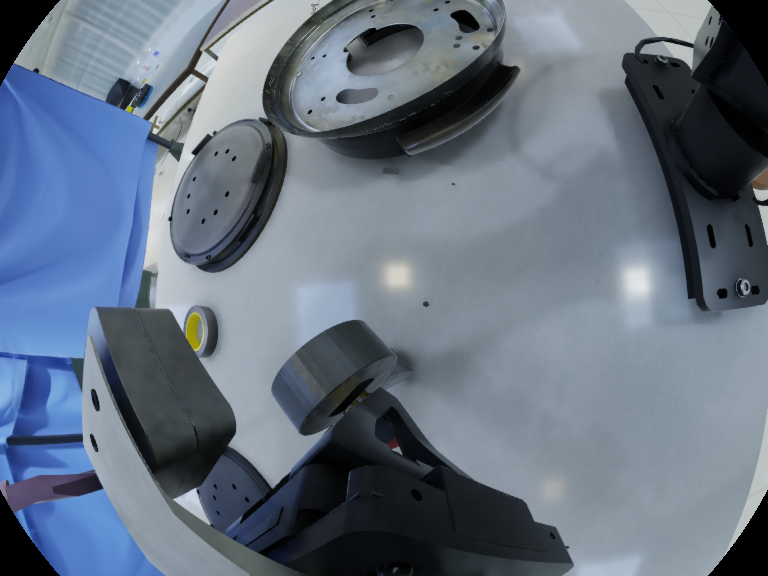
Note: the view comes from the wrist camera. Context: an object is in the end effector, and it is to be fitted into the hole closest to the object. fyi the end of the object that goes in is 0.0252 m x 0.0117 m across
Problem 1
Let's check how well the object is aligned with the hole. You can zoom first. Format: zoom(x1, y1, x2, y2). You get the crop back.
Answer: zoom(300, 360, 430, 490)
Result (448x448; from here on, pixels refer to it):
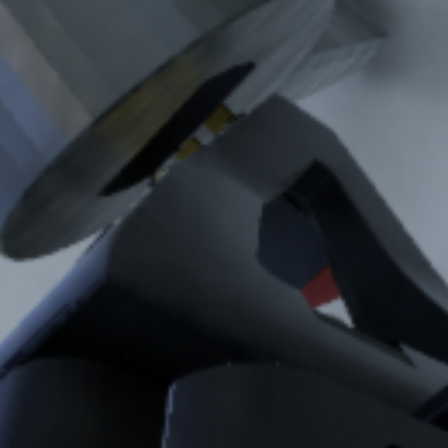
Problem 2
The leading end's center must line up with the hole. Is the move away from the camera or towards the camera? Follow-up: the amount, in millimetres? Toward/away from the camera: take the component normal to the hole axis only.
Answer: Can't tell exactly from this view: probably between 7.0 mm towards and 3.0 mm away. I'd look again from closer, or from another side.
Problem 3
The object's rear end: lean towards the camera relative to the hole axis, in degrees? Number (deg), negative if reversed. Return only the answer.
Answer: -5
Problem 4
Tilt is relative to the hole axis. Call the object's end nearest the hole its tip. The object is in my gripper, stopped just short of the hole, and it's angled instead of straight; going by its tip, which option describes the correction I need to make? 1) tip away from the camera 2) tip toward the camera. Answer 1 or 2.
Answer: 1
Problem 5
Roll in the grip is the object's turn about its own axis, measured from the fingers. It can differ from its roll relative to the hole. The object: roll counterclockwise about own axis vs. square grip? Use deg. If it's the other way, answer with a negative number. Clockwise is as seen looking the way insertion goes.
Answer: 8
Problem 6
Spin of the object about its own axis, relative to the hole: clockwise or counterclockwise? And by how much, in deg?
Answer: Counterclockwise, 8 degrees
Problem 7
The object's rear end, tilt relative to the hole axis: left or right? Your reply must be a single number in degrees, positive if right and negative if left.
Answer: 3
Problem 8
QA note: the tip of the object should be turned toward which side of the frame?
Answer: Right
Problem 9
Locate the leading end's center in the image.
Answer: (183, 146)
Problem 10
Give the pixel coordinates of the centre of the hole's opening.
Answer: (176, 131)
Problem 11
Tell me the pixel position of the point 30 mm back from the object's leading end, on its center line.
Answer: (328, 288)
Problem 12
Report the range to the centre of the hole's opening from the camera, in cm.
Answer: 15.1 cm
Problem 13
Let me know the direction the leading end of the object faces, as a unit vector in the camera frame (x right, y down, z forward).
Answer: [-0.71, -0.64, 0.30]
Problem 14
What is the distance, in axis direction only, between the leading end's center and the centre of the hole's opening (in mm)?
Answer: 1.3 mm
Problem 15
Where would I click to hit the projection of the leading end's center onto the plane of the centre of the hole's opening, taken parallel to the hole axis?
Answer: (178, 139)
